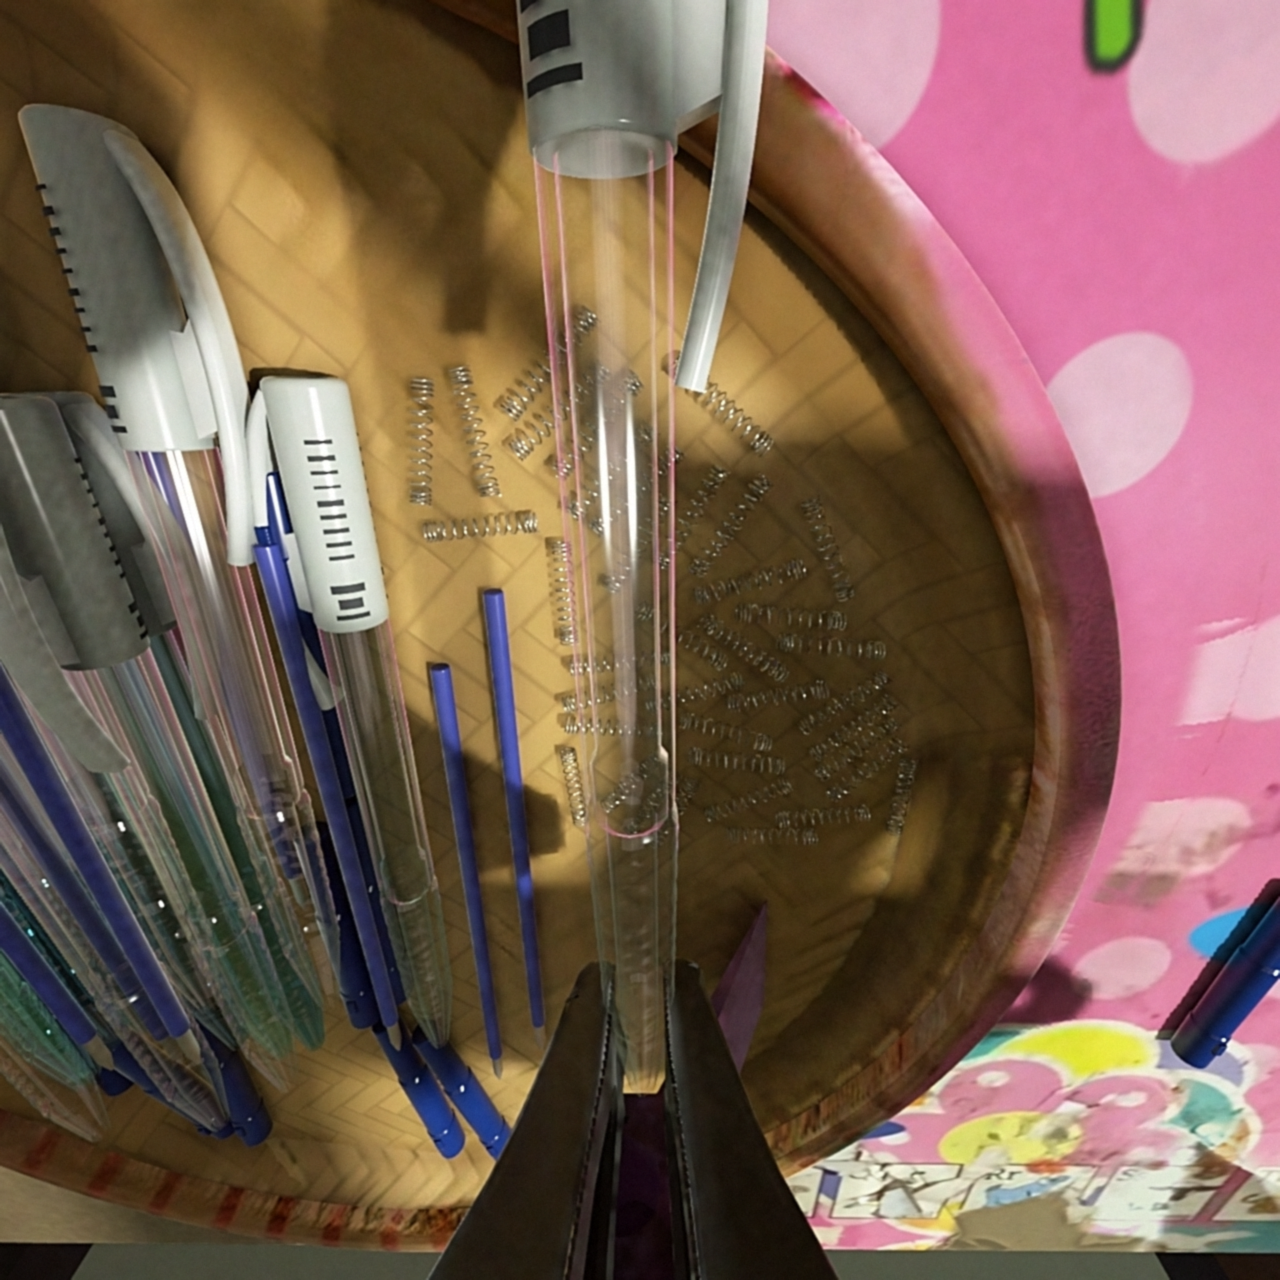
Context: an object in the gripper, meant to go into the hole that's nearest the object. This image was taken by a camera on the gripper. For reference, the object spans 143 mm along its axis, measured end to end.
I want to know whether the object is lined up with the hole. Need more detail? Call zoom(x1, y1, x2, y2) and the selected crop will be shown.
zoom(450, 810, 920, 1280)
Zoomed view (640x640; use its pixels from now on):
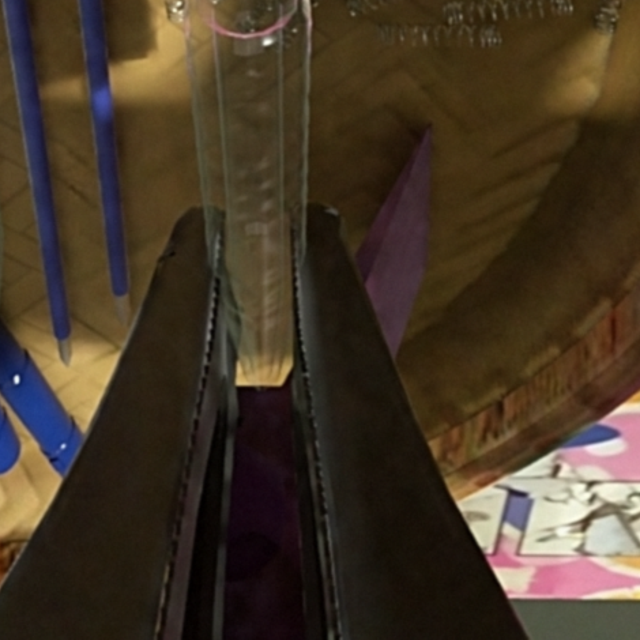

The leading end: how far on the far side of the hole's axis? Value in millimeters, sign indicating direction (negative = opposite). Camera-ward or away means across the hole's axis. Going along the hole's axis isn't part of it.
+8.2

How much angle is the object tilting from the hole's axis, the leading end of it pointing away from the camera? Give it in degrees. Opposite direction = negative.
-1

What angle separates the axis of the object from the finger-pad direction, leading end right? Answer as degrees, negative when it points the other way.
0
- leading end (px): x=262, y=370
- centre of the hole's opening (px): x=235, y=509
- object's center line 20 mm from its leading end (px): x=258, y=249
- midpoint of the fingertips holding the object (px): x=259, y=244
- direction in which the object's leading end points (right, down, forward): [0.02, 0.91, 0.41]
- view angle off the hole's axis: 21 deg
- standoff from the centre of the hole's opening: 7.0 mm
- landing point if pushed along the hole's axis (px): x=266, y=404
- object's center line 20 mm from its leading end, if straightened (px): x=247, y=255
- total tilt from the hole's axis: 3 deg
